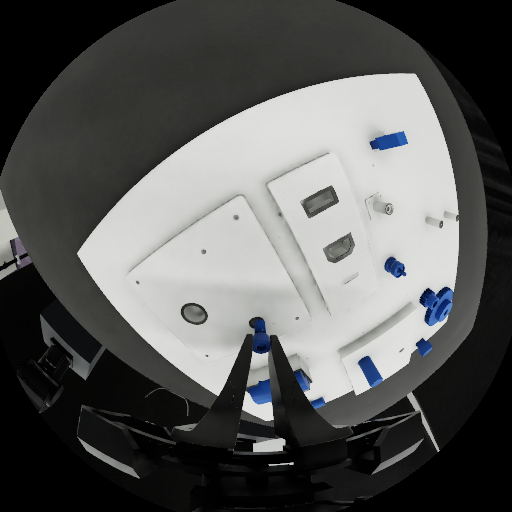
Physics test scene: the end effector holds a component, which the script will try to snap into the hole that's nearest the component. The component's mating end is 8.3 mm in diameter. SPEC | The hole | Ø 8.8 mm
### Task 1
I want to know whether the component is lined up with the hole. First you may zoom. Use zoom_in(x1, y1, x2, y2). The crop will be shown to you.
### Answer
zoom_in(200, 270, 300, 370)
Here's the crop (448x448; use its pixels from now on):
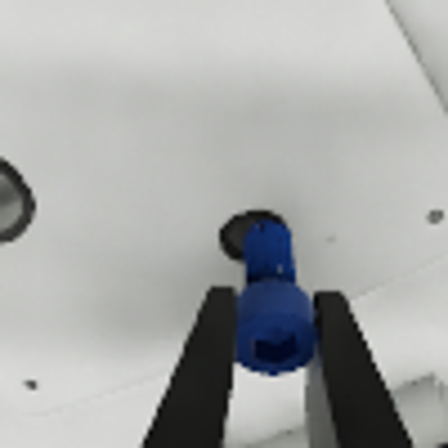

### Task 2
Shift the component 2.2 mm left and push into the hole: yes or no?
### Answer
No. Swing the component's tail end 8 deg to the far side, pivoting on its leading end. Then make that move, and guide it straight in.

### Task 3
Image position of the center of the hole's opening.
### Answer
(254, 238)

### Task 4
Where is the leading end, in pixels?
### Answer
(267, 238)

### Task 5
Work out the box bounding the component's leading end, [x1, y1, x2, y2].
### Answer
[243, 218, 291, 257]

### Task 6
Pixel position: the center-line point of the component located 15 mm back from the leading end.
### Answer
(271, 289)

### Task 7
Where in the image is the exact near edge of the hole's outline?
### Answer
(252, 219)

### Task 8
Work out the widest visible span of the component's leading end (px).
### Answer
48 px

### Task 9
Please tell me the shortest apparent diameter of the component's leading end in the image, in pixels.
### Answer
38 px

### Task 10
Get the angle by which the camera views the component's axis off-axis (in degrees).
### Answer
34 deg

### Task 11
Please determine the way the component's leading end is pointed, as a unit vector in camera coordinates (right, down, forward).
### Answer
[-0.03, -0.23, 0.97]

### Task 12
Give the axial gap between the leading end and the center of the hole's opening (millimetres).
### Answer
0.8 mm

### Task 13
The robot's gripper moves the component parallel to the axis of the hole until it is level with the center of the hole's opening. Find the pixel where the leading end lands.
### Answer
(267, 235)

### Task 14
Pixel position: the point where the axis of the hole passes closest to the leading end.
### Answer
(255, 241)
